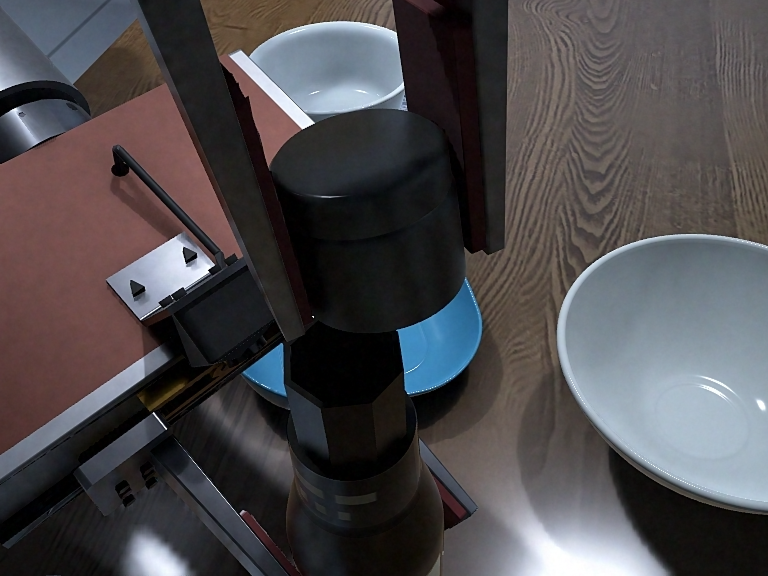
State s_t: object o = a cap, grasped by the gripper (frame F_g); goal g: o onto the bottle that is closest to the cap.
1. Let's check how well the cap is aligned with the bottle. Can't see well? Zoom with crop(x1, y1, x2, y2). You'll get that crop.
crop(250, 10, 700, 460)
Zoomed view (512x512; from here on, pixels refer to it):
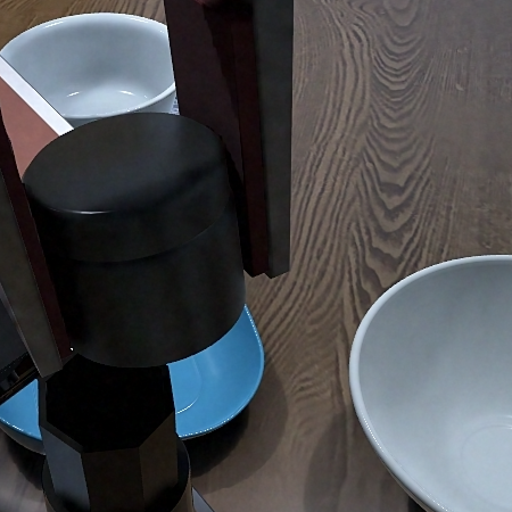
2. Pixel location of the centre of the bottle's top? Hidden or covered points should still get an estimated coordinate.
(105, 394)
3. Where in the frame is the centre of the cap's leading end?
(151, 301)
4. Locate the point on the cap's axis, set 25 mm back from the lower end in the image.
(122, 169)
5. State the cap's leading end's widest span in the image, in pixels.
190 px
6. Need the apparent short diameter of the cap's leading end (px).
117 px
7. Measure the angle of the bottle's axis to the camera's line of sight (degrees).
38 degrees
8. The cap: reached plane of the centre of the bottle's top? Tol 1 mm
No
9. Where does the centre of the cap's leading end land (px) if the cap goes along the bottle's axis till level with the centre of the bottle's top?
(156, 376)
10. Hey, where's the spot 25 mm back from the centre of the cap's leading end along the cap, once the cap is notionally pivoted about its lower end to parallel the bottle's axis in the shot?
(143, 179)
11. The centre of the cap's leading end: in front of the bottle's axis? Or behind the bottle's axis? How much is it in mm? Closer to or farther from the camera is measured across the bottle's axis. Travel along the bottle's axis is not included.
Behind, 3.0 mm
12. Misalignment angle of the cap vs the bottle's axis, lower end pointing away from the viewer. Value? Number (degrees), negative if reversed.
-8
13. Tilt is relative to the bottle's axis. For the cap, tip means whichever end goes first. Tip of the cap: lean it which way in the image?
Left
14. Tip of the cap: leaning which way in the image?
Right
